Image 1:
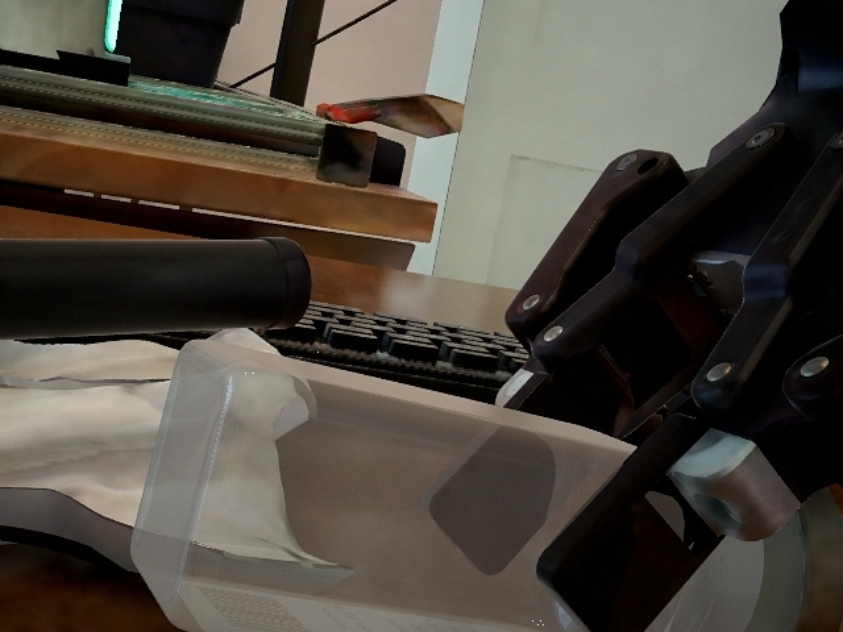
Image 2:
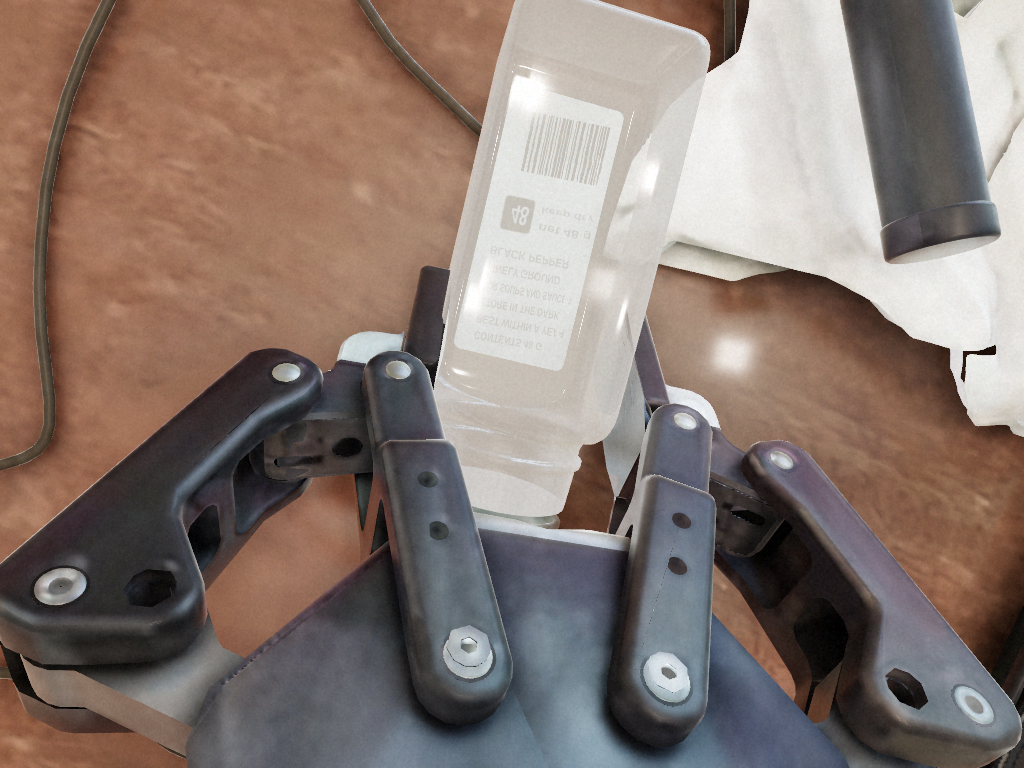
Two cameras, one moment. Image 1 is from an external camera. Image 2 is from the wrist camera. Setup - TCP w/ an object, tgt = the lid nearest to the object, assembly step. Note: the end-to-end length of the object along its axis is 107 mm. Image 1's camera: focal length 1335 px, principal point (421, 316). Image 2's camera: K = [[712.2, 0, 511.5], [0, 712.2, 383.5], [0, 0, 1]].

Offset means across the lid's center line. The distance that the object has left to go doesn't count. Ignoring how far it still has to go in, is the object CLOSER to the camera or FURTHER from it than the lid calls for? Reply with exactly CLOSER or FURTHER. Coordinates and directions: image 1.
FURTHER
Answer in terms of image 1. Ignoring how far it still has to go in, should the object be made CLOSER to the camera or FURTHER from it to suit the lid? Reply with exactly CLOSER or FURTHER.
CLOSER
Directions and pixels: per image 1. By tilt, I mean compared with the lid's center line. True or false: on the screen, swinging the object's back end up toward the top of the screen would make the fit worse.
True
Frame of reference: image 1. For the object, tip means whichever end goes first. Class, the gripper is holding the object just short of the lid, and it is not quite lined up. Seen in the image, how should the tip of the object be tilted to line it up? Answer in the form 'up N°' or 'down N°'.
up 6°
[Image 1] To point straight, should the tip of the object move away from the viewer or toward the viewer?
toward
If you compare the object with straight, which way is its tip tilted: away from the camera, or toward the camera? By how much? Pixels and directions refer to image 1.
Away from the camera, 3 degrees
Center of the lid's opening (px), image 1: (731, 566)
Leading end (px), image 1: (703, 570)
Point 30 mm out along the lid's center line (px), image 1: (594, 556)
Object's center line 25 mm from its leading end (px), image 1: (595, 549)
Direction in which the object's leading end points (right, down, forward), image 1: [0.89, 0.23, 0.39]
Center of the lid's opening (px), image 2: (467, 497)
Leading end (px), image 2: (490, 489)
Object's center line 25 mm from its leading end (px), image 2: (514, 389)
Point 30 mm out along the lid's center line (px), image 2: (498, 373)
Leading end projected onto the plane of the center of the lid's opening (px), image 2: (487, 499)
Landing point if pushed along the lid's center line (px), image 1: (713, 570)
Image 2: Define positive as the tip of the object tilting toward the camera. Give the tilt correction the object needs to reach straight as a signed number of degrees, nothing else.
6
